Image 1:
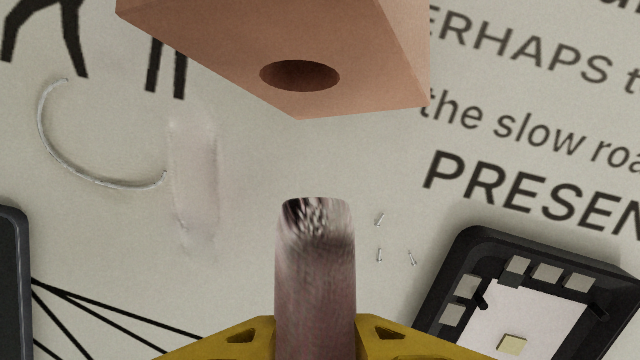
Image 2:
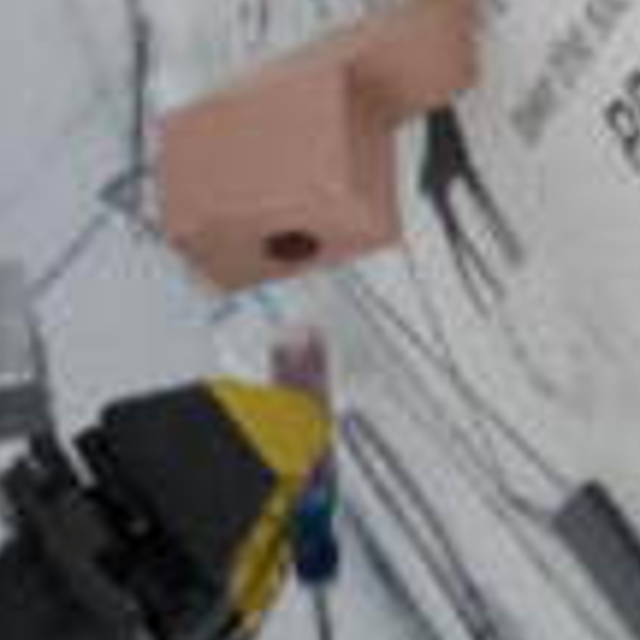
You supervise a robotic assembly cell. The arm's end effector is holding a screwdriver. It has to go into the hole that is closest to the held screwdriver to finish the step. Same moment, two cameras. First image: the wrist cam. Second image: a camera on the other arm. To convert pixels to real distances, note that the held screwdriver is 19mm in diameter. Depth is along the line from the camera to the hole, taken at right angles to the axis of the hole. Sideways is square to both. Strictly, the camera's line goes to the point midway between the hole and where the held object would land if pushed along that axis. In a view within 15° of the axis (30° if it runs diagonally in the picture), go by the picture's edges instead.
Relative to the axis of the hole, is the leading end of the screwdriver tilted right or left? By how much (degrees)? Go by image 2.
3 degrees right
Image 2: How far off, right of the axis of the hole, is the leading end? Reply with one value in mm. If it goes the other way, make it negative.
-0.5
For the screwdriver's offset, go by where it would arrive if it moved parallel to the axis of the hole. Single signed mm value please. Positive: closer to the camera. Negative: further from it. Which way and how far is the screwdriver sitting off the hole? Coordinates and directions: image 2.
4.8
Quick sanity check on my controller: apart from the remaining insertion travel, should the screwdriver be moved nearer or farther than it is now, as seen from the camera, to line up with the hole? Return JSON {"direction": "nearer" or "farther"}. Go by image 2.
{"direction": "farther"}
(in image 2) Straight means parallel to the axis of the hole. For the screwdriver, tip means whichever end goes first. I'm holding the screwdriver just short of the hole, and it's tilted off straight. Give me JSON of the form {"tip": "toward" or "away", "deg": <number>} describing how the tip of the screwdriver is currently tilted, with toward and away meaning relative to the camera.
{"tip": "away", "deg": 2}
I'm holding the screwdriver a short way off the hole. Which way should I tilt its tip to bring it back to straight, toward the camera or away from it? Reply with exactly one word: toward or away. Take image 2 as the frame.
toward
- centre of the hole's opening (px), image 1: (299, 77)
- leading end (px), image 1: (315, 197)
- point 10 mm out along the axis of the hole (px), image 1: (298, 115)
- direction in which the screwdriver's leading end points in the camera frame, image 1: [0.00, -0.98, 0.17]
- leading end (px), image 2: (297, 328)
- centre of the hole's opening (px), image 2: (292, 246)
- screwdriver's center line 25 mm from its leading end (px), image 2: (301, 402)
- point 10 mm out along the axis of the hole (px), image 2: (294, 275)
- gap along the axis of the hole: 30.5 mm
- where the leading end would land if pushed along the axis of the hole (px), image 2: (290, 239)
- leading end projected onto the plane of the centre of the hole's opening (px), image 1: (318, 77)
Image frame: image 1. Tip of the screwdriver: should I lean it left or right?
Right.
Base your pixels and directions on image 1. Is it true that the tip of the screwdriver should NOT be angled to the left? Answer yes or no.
yes
